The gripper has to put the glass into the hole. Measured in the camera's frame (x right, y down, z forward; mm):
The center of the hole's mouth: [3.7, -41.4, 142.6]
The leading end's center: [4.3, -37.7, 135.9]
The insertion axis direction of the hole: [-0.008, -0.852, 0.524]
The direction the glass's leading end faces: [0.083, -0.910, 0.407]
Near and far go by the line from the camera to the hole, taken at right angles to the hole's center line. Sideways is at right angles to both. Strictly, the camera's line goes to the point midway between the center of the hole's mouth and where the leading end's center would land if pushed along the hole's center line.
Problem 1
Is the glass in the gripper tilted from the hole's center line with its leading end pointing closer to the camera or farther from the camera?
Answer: Closer
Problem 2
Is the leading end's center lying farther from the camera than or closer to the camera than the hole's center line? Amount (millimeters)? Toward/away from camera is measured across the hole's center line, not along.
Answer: Closer, 3.8 mm
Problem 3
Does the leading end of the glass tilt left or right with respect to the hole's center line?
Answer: Right
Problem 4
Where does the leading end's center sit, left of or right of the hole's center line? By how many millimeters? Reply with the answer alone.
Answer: Right, 0.7 mm
